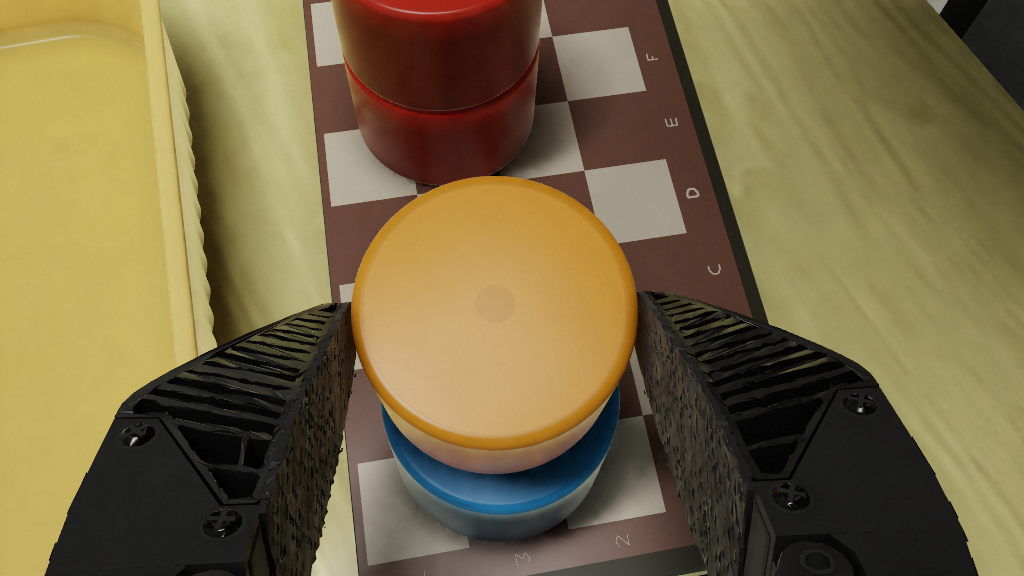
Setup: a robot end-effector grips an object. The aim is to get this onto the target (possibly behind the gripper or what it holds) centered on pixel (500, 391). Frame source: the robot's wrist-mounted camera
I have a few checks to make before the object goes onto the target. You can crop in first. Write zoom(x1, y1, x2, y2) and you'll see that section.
zoom(270, 36, 810, 576)
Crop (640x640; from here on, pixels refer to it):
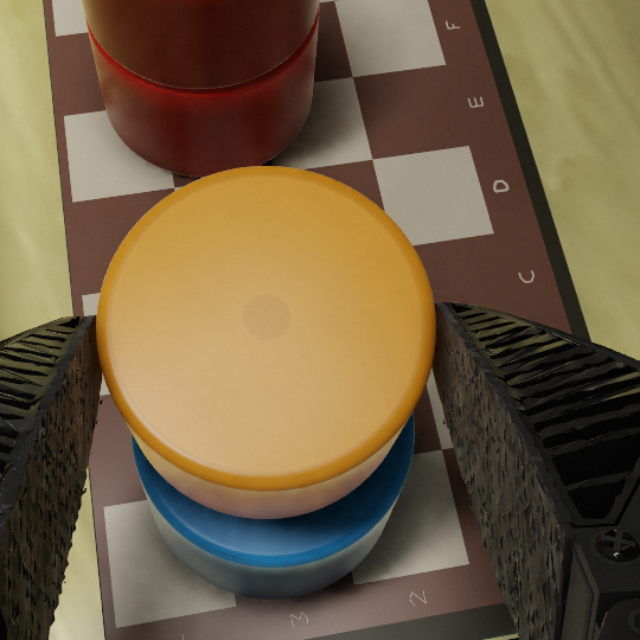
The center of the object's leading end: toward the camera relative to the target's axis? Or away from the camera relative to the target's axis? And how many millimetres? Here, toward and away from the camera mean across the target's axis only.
7.4 mm away
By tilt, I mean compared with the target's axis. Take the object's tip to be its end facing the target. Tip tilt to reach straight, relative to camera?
6.5° toward the camera.
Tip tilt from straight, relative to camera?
6.5° away from the camera.
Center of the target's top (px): [273, 421]
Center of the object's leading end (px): [266, 376]
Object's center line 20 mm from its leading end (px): [266, 347]
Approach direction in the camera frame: [-0.02, 0.43, 0.90]
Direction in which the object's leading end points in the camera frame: [-0.02, 0.32, 0.95]
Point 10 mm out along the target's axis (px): [274, 403]
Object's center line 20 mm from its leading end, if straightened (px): [266, 334]
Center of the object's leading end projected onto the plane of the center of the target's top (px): [265, 384]
